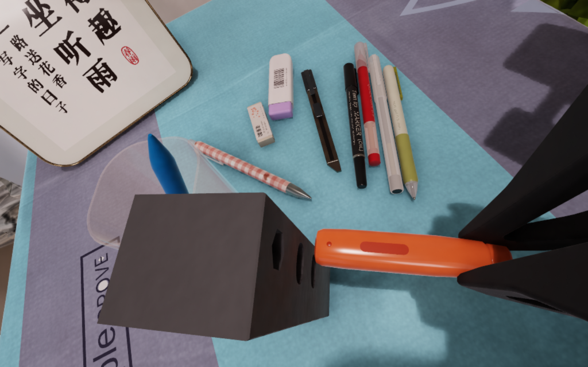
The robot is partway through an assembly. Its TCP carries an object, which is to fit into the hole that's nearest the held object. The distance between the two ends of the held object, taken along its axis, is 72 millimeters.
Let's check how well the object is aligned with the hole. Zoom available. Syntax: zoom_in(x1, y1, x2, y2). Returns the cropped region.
zoom_in(240, 120, 480, 360)
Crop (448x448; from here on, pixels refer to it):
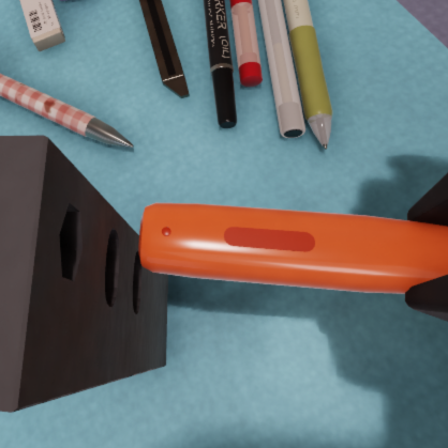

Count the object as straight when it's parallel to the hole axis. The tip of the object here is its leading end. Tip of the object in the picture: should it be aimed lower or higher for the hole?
lower

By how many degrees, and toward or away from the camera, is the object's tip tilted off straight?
3 degrees, toward the camera.

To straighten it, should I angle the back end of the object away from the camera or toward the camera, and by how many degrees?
Toward the camera, 3 degrees

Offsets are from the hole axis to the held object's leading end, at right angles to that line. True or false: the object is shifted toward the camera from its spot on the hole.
False

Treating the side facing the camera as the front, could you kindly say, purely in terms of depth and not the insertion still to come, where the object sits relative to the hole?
Behind it
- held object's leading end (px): (141, 236)
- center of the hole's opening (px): (112, 267)
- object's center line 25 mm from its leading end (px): (255, 245)
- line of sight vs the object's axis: 84°
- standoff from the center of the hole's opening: 0.0060 m
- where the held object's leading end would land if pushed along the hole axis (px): (115, 235)
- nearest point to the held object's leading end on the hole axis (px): (139, 268)
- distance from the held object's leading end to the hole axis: 0.0072 m
